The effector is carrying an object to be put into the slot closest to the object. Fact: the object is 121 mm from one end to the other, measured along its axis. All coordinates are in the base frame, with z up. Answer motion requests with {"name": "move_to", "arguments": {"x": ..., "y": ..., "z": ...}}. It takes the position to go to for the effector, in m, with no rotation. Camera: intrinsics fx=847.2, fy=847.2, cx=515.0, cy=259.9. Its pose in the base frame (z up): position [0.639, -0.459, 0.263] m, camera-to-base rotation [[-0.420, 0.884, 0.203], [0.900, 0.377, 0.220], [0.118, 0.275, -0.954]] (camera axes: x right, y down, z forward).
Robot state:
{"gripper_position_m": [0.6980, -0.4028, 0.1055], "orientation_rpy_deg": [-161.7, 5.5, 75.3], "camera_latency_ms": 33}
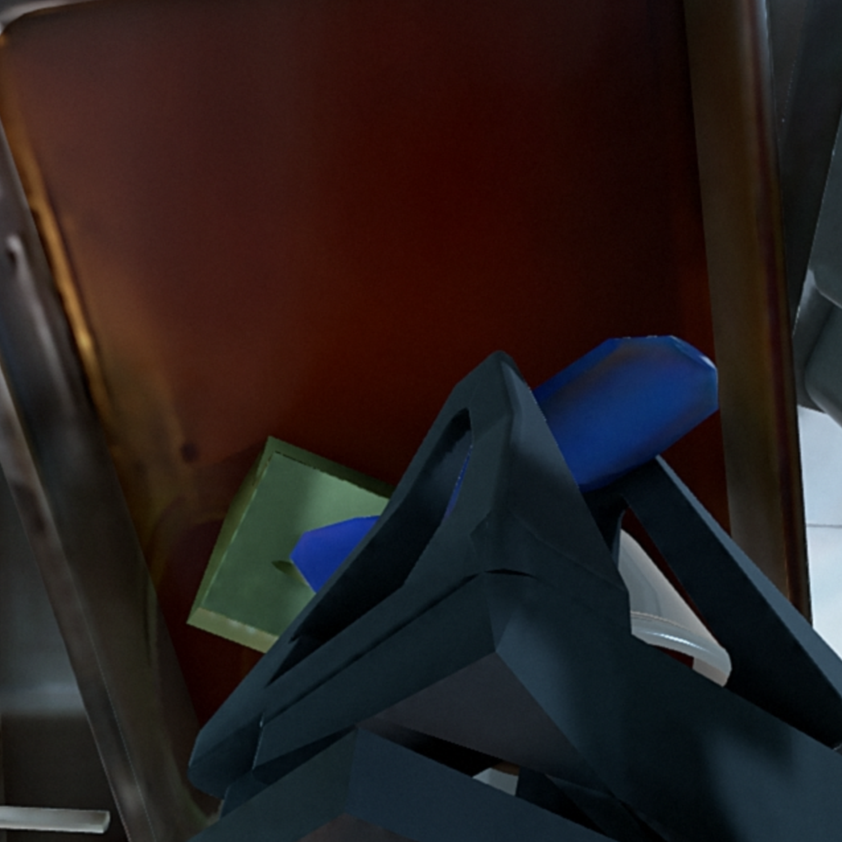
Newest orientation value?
[-161.7, 5.5, 75.3]
